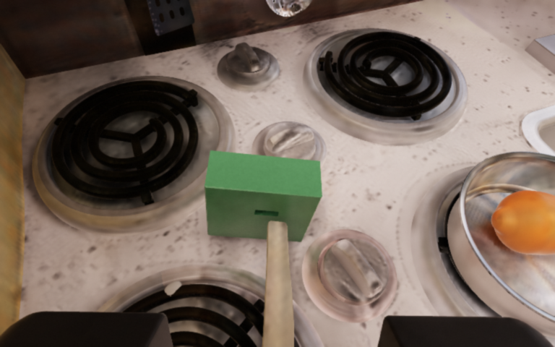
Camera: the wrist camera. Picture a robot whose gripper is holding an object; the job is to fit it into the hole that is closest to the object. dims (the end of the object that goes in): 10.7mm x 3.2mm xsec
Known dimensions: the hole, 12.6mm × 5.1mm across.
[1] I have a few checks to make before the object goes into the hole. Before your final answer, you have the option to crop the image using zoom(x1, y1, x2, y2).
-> zoom(250, 200, 360, 310)
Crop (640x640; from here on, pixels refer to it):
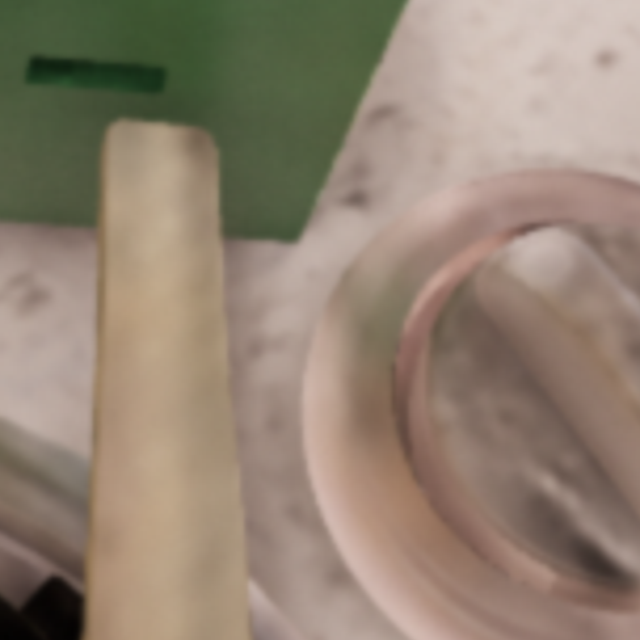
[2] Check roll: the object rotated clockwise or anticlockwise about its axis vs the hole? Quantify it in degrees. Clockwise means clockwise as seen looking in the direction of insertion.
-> clockwise, 1 deg
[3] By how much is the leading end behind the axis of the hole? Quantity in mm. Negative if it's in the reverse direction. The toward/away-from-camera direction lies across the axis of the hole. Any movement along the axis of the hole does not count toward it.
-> 6.7
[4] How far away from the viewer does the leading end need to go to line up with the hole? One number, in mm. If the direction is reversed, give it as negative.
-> -6.7
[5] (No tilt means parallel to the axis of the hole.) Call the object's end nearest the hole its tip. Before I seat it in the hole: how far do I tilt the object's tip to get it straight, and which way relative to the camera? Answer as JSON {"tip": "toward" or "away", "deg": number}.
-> {"tip": "toward", "deg": 8}
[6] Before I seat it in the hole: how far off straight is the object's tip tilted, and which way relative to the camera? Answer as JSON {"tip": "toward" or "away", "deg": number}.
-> {"tip": "away", "deg": 8}
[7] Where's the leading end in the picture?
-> [158, 133]
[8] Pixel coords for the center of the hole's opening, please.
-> [96, 75]
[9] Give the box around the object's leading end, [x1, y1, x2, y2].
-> [101, 118, 215, 148]
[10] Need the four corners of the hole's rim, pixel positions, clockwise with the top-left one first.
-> [29, 55], [169, 67], [161, 94], [24, 83]
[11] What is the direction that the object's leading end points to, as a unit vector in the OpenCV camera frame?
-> [0.01, -0.73, 0.68]
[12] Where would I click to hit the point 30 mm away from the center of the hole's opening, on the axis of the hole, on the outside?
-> [82, 396]
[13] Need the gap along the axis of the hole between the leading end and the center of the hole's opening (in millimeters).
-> 2.2 mm
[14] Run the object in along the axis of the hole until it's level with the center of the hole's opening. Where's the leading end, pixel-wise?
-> [159, 112]
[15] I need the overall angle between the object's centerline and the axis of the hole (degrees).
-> 8 deg
